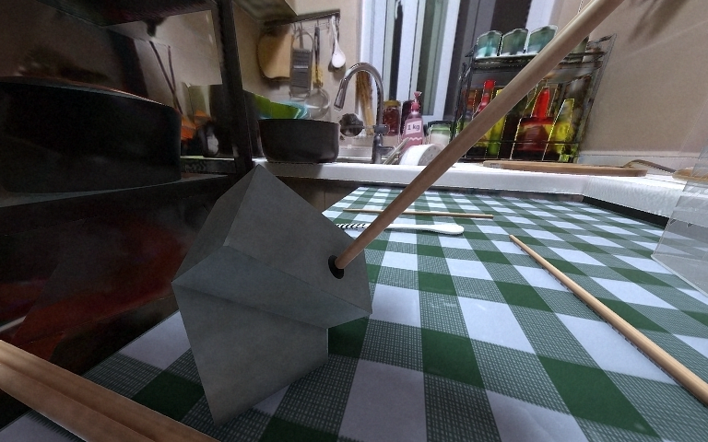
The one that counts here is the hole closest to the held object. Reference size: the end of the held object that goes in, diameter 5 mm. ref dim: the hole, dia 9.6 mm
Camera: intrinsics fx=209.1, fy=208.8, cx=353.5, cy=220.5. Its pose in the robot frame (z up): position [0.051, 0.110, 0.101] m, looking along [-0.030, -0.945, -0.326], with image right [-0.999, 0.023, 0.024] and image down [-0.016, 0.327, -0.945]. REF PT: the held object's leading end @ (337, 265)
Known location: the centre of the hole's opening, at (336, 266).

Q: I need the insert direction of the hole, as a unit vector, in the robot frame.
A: [0.79, -0.24, -0.57]

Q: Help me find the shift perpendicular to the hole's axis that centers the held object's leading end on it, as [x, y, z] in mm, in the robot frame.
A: [-0.1, -0.1, -0.1]

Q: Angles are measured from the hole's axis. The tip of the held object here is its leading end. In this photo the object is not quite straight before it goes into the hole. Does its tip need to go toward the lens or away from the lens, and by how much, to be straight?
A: Away from the lens, 7°

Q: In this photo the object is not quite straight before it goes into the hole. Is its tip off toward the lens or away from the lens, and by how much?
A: Toward the lens, 7°

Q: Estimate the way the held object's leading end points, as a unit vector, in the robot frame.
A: [0.66, 0.01, -0.75]

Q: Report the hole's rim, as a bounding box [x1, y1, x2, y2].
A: [328, 255, 344, 279]

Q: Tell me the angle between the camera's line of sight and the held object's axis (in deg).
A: 66

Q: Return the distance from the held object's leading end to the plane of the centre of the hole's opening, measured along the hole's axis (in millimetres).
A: 1

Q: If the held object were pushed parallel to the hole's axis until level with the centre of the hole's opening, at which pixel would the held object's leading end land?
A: (335, 266)

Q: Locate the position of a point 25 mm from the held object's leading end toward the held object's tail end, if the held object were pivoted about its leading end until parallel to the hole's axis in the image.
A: (395, 238)

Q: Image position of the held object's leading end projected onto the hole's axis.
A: (337, 266)
